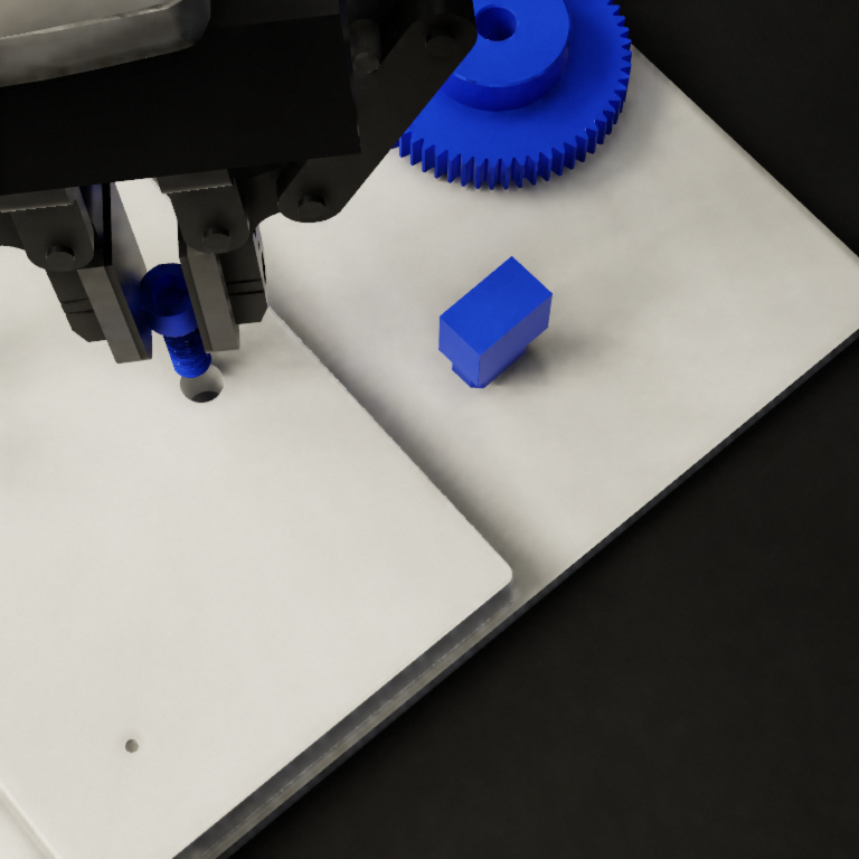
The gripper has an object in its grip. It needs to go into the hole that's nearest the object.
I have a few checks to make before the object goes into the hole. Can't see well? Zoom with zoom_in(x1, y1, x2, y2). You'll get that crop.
zoom_in(70, 260, 240, 430)
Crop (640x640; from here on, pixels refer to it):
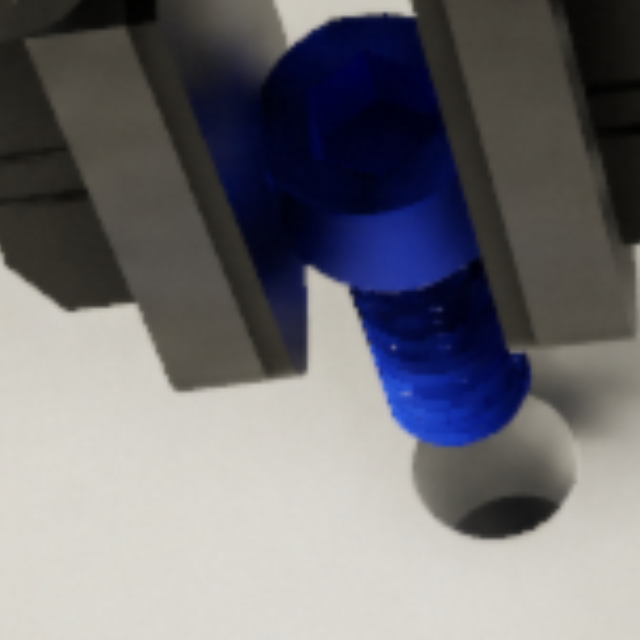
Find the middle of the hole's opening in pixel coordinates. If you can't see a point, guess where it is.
(495, 463)
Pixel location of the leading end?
(458, 383)
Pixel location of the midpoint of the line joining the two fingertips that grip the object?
(381, 146)
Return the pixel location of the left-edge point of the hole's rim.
(415, 480)
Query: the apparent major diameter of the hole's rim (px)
162 px
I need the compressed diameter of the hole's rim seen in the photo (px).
143 px
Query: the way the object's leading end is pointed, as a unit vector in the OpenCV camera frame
[0.06, 0.47, 0.88]
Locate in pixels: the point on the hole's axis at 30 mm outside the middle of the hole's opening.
(441, 219)
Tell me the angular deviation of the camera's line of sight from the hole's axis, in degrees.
26°
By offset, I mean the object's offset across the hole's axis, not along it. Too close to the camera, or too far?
Too far.
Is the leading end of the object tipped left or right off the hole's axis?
right
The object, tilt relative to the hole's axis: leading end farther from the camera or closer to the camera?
closer
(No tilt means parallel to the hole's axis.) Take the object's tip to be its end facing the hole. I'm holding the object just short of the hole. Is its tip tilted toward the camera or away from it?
Toward the camera.
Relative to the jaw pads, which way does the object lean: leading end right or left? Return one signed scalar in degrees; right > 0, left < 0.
0
